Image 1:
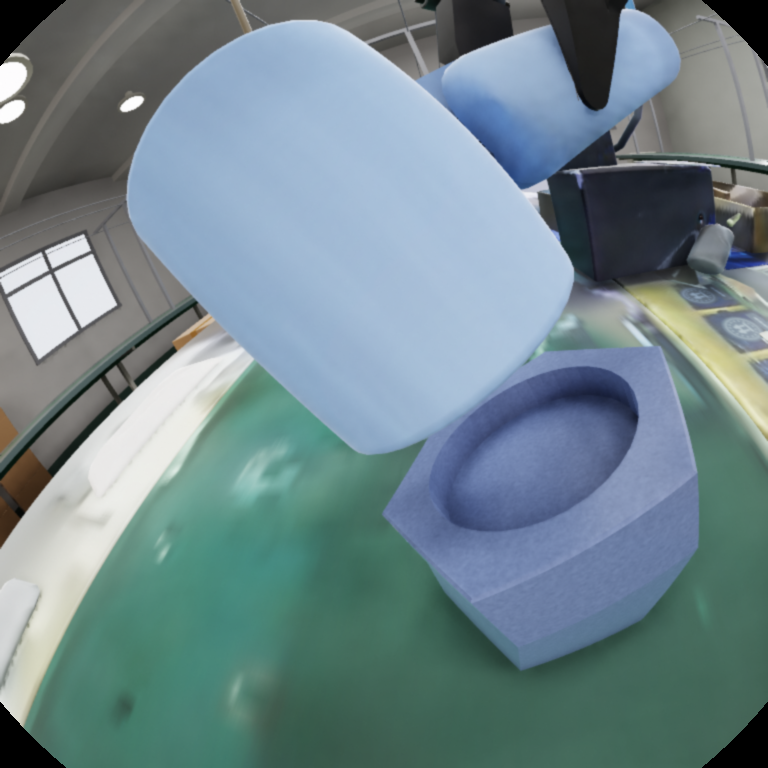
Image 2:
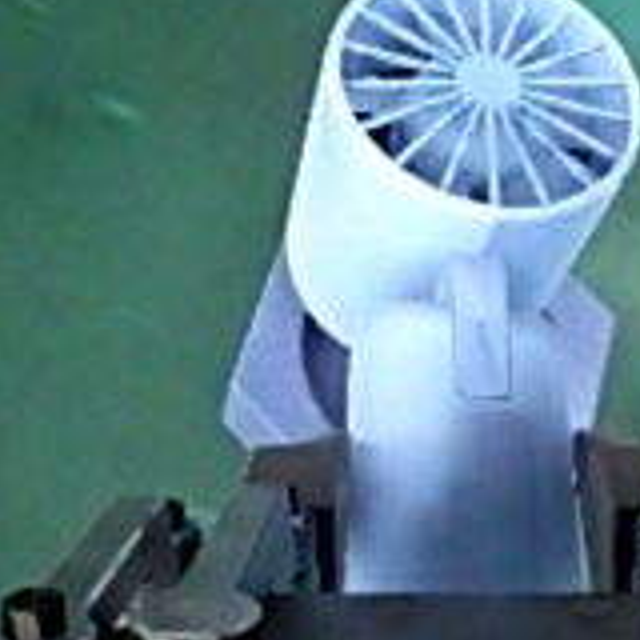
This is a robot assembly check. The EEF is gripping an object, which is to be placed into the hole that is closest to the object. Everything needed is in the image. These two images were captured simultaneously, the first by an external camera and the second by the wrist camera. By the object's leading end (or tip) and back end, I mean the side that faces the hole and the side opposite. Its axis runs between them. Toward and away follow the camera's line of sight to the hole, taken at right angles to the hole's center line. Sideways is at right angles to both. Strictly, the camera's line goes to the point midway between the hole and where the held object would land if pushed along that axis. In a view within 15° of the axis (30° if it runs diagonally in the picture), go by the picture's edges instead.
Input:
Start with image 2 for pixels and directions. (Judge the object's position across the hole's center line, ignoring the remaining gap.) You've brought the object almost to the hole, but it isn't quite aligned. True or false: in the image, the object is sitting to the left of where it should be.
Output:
True
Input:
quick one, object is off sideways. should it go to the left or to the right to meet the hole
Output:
to the right
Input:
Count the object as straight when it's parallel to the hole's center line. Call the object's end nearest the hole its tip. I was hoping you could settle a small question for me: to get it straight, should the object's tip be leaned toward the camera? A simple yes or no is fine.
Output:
No
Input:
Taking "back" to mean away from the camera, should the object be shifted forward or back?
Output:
forward
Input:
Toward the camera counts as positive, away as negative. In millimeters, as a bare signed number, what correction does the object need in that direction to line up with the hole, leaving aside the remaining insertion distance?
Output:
2.0
